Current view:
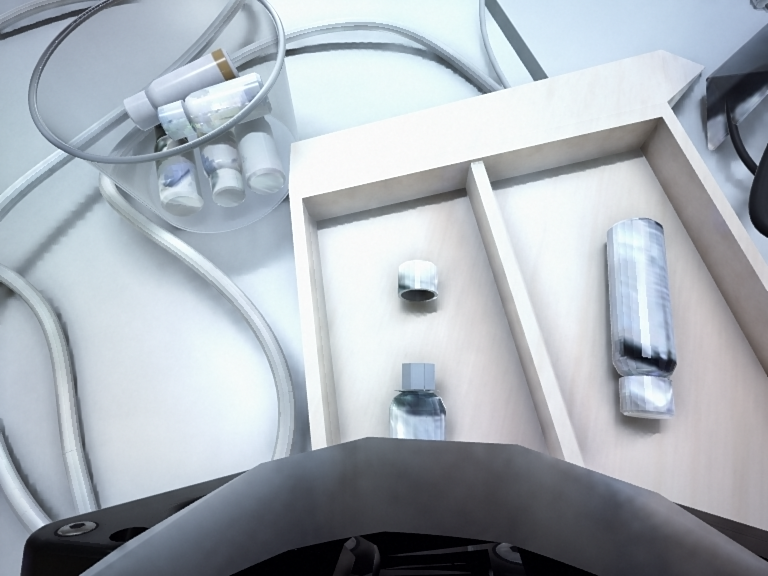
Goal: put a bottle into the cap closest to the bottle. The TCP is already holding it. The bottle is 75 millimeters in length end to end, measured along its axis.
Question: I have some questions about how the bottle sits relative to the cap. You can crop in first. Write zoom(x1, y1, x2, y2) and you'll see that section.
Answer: zoom(300, 220, 530, 450)
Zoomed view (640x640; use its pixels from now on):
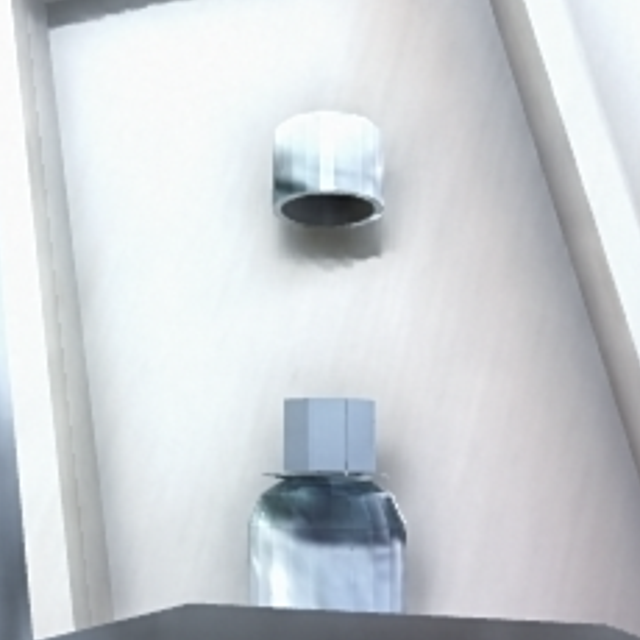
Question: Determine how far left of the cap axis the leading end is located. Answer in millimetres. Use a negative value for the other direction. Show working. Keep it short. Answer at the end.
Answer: Leading end at (329, 400), cap at (327, 210)
Gap along the axis ≈ 31.8 mm
Pushed straight in, it lands at (328, 189)
Its miss has a component of 0.8 px right
Scale that way ≈ 6.52 px/mm
Offset = 0.8 / 6.52 = 0.1 mm
Answer: -0.1
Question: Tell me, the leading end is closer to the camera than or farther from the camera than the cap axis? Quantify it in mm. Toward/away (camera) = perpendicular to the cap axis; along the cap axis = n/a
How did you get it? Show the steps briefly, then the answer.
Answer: Leading end at (329, 400), cap at (327, 210)
Gap along the axis ≈ 31.8 mm
Pushed straight in, it lands at (328, 189)
Its miss has a component of 20.7 px closer to the camera
Scale that way ≈ 2.29 px/mm
Offset = 20.7 / 2.29 = 9.0 mm
Answer: Closer, 9.0 mm
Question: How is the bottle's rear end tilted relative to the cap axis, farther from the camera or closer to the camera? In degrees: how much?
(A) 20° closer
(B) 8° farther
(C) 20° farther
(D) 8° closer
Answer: B
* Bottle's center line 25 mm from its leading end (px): (330, 587)
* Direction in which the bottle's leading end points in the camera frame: [0.01, -0.97, 0.22]
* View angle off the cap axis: 70°
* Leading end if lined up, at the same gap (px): (329, 412)
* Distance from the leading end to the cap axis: 9.0 mm
